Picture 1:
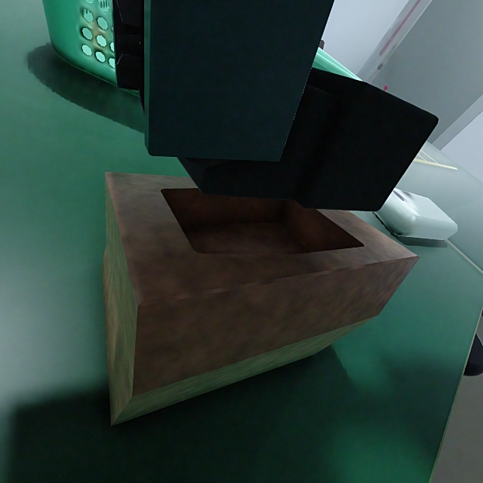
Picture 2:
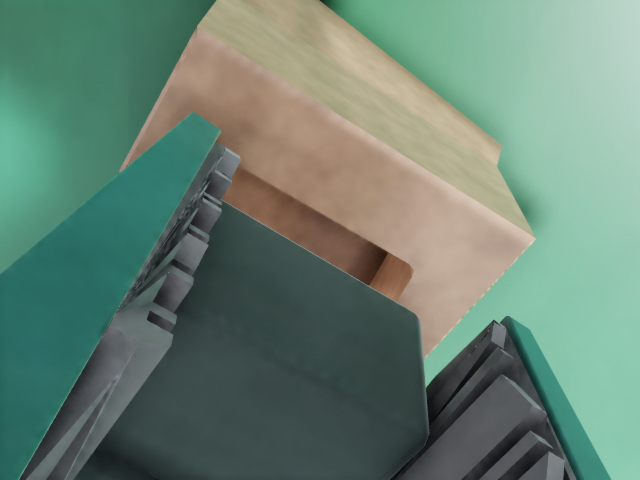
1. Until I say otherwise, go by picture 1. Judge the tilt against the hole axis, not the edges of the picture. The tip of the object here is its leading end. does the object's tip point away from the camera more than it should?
yes

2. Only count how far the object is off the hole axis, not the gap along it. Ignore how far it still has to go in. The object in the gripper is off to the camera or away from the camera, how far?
To the camera, 4 mm.

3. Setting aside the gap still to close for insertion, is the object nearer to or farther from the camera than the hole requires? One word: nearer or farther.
nearer

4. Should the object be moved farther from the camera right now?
Yes

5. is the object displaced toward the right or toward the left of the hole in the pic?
toward the left

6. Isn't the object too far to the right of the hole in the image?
No

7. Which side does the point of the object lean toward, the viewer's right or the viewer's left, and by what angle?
The viewer's left, 4°

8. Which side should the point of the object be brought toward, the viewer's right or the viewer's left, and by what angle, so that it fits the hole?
The viewer's right, 4°

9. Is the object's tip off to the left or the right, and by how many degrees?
The left, 4°
